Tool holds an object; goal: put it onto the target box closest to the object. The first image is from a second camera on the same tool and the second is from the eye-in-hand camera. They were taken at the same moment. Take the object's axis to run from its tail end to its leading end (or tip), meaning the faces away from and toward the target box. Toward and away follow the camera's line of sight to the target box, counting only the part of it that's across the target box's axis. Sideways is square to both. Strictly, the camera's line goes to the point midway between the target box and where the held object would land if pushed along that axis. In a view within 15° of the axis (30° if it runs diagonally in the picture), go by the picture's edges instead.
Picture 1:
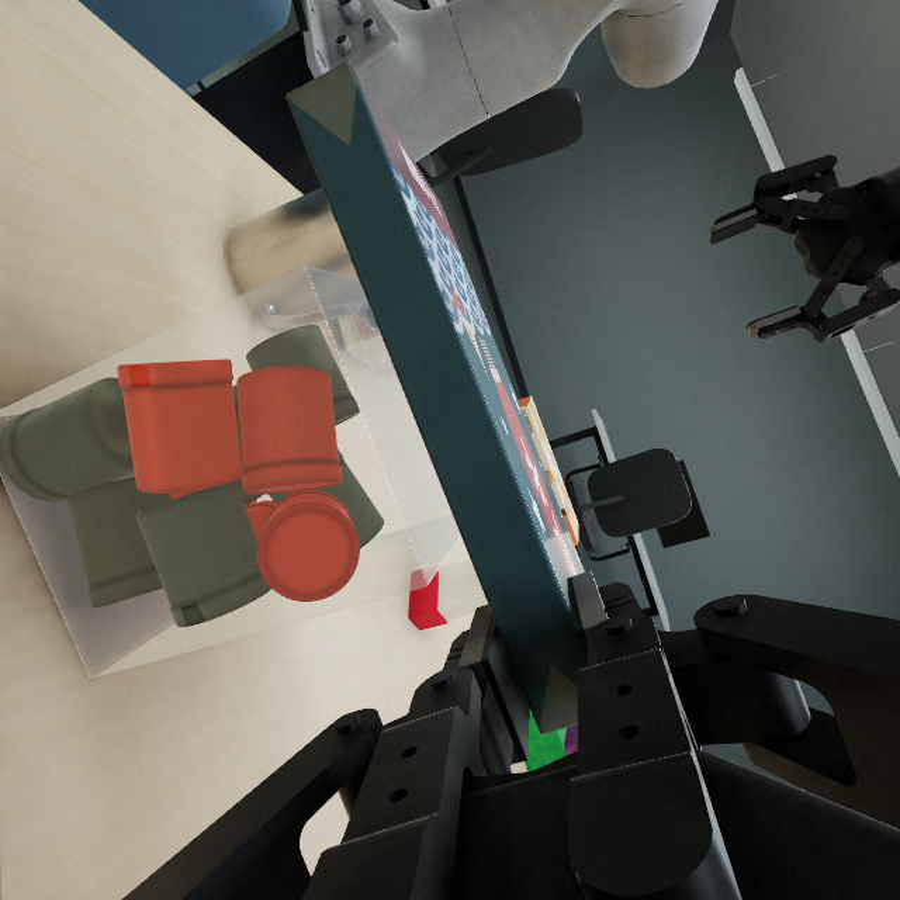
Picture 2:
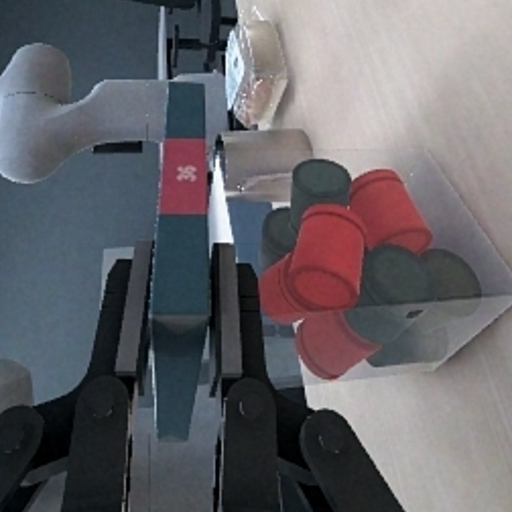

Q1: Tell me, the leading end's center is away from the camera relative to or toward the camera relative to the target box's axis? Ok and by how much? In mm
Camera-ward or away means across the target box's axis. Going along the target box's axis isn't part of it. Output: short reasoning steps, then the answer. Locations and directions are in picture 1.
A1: Picture 1: leading end at (453, 413), target box at (416, 410)
Picture 2: leading end at (195, 274), target box at (218, 271)
Let g be the gap along the axis, d the offset away from picture 1's camera, and s the offset downward in picture 1
s ≈ 4.6 mm
In picture 1 it looks 9.9 mm out along the axis: 0.95 g + 0.31 d = 9.9
In picture 2 it looks 0.5 mm across the axis (down is positive): -0.89 d - 0.46 s = 0.5
Solving: g = 11.4 mm, d = -2.9 mm
Answer: Toward, 2.9 mm
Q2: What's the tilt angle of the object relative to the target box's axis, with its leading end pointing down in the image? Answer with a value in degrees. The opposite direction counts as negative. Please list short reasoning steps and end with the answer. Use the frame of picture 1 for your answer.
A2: Leading end at (453, 413)
10 mm back along its center line: (484, 401)
If it were straight, that would be at (484, 402)
The difference has a component of 1.1 px up in the image
At about 3.44 px/mm, that's 1.1 / 3.44 = 0.3 mm
Its tail end leans asin(0.3 / 10) = 2° that way, so its leading end points down in the image
Answer: 2
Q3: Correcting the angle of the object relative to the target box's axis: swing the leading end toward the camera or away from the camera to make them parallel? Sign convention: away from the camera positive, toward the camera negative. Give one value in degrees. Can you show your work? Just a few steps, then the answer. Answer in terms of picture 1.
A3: If it were straight, the object would be seen about 75° from end-on
It's seen about 80° from end-on
Its tail end leans 80 - 75 = 5° away from the camera, so its leading end points toward the camera
Answer: 5
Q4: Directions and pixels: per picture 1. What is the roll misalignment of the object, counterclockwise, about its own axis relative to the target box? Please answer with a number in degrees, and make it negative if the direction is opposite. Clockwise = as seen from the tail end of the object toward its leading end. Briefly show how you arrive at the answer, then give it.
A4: Across its leading end, its midline runs from (358, 173) to (544, 643)
Matched to the target box, that would run from (356, 171) to (544, 640)
So it's rolled about 2° clockwise
Answer: -2
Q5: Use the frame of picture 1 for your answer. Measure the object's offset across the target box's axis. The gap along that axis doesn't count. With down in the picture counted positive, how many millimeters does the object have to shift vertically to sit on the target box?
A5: -4.6 mm
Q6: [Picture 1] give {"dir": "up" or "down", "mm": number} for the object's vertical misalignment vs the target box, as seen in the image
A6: {"dir": "down", "mm": 4.6}
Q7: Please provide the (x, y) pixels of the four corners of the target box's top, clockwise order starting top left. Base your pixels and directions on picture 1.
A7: (302, 261), (408, 290), (486, 503), (428, 589)
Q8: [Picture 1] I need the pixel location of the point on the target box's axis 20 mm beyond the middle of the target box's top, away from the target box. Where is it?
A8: (476, 388)
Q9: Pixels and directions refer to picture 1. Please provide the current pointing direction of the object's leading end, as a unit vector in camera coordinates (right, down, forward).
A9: [-0.91, 0.35, 0.20]
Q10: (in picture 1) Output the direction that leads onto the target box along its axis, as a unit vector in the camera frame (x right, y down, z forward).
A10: [-0.91, 0.31, 0.28]
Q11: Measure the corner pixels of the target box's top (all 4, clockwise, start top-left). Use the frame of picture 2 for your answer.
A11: (217, 149), (247, 317), (218, 397), (201, 245)
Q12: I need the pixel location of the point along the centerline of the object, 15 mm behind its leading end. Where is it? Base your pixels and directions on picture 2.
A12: (163, 274)
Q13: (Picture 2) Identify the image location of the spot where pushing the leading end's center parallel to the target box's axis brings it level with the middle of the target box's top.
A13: (220, 272)
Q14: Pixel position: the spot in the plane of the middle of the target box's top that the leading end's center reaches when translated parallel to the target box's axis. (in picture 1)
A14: (418, 426)
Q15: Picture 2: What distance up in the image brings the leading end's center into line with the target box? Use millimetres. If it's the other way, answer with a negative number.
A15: 0.6
